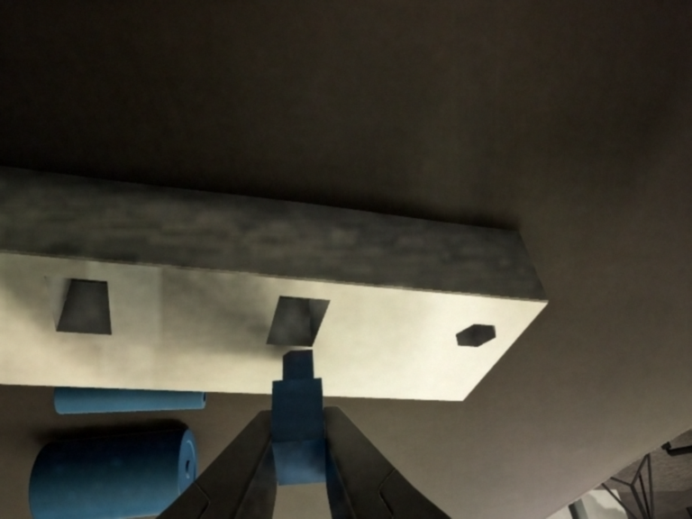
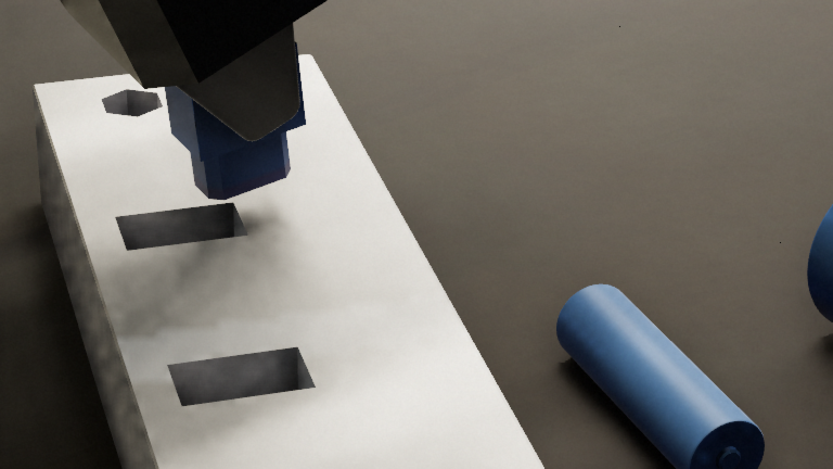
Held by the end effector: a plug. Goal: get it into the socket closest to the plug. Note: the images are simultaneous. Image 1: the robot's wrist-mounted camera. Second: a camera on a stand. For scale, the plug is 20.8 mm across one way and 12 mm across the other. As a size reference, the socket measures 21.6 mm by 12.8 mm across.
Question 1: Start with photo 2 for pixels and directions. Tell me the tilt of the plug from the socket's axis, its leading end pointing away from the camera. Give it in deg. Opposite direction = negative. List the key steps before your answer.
Leading end at (245, 179)
10 mm back along its center line: (239, 131)
If it were straight, that would be at (243, 129)
The difference has a component of 1.7 px toward the camera
At about 2.53 px/mm, that's 1.7 / 2.53 = 0.7 mm
Its rear end leans asin(0.7 / 10) = 4° that way, so its leading end points away from the camera
Answer: 4

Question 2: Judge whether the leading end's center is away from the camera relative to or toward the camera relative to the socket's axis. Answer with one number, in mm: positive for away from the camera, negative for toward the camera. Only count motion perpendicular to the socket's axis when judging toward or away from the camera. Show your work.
Photo 2: leading end at (245, 179), socket at (181, 226)
Photo 1: leading end at (299, 369), socket at (296, 323)
Let g be the gap along the axis, d the offset away from photo 2's camera, and s the offset to the right in photo 2
s ≈ 11.7 mm
In photo 2 it looks 7.8 mm out along the axis: 0.88 g + 0.48 d - 0.01 s = 7.8
In photo 1 it looks 0.1 mm across the axis (right is positive): 0.92 d - 0.39 s = 0.1
Solving: g = 6.2 mm, d = 5.1 mm
Answer: 5.1

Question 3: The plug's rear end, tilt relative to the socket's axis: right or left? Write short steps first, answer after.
Leading end at (245, 179)
10 mm back along its center line: (239, 131)
If it were straight, that would be at (243, 129)
The difference has a component of 4.8 px left
At about 5.68 px/mm, that's 4.8 / 5.68 = 0.8 mm
Its rear end leans asin(0.8 / 10) = 5° that way, so its leading end points right
Answer: Left

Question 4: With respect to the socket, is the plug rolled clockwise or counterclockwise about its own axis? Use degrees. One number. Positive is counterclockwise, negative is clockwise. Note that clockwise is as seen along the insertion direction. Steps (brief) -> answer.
Across its leading end, its midline runs from (204, 194) to (285, 164)
Matched to the socket, that would run from (200, 188) to (289, 170)
So it's rolled about 15° counterclockwise
Answer: 15

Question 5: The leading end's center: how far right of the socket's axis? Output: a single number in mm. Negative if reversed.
11.7
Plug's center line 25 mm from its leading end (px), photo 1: (300, 456)
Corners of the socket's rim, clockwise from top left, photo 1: (279, 295), (330, 300), (312, 347), (265, 344)
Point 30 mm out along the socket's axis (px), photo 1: (302, 433)
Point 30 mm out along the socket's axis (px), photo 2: (173, 72)
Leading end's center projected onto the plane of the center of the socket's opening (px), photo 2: (246, 210)
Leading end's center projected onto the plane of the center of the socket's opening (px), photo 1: (298, 349)

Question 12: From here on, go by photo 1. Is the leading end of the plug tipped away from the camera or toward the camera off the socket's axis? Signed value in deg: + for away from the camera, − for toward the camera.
6

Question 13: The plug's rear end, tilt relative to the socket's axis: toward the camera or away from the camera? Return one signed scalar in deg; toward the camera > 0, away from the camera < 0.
6
